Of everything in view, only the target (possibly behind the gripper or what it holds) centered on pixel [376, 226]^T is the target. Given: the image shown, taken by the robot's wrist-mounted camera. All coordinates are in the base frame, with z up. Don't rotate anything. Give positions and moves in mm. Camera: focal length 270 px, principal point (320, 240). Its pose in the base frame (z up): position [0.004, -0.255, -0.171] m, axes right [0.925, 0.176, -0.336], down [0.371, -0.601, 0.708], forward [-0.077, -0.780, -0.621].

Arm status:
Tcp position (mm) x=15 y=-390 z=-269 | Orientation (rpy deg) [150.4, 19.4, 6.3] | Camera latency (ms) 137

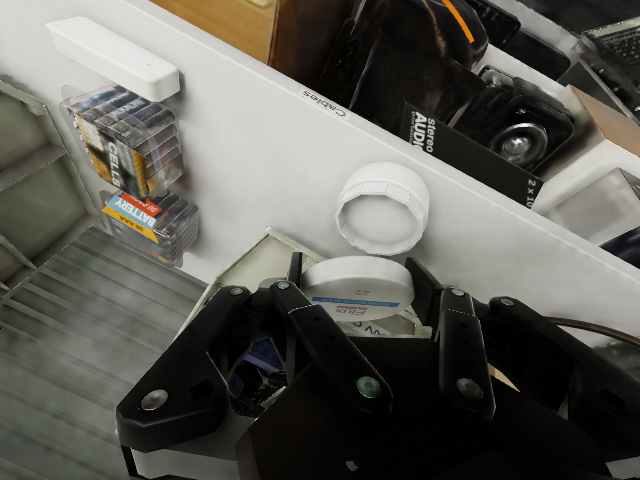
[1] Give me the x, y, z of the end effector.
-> x=15 y=-390 z=-269
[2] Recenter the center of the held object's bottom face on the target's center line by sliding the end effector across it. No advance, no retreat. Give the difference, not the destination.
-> x=2 y=6 z=0
